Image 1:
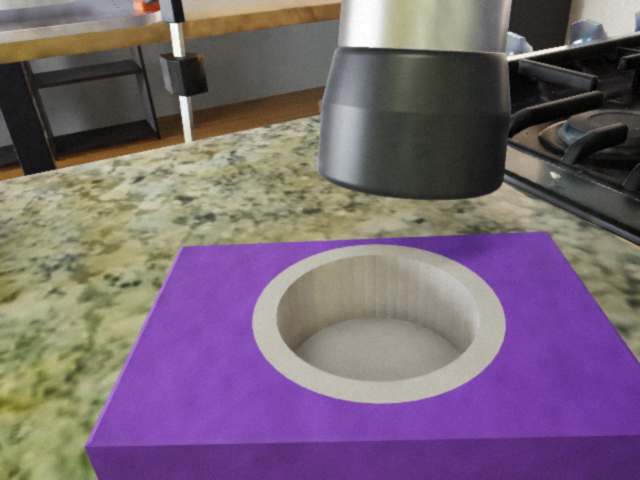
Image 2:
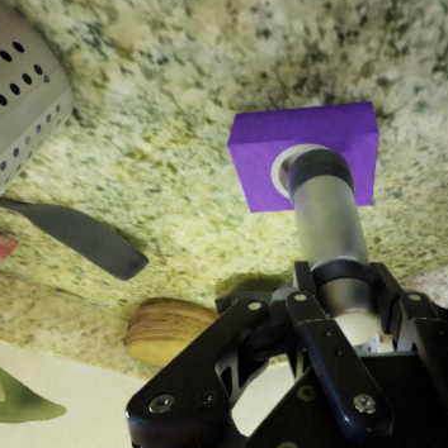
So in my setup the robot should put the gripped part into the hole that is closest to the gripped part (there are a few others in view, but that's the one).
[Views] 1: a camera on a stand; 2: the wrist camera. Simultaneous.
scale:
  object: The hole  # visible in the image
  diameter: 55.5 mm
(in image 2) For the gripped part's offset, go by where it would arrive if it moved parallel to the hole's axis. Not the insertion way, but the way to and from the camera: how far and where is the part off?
22.4 mm too close to the camera
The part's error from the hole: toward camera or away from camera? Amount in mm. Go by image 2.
Toward camera, 22.4 mm.
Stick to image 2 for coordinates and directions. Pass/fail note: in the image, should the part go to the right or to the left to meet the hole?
To the left
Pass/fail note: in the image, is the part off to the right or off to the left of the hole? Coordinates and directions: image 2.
Off to the right
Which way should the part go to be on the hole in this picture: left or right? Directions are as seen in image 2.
left
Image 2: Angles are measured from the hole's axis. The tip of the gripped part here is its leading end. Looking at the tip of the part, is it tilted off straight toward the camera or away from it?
Away
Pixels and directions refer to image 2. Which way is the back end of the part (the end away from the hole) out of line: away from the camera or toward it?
Toward it
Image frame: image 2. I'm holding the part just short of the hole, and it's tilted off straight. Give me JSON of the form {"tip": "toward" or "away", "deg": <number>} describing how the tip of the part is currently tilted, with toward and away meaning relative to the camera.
{"tip": "away", "deg": 11.0}
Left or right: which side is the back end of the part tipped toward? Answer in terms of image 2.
Right
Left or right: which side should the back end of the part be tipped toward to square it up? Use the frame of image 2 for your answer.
Left
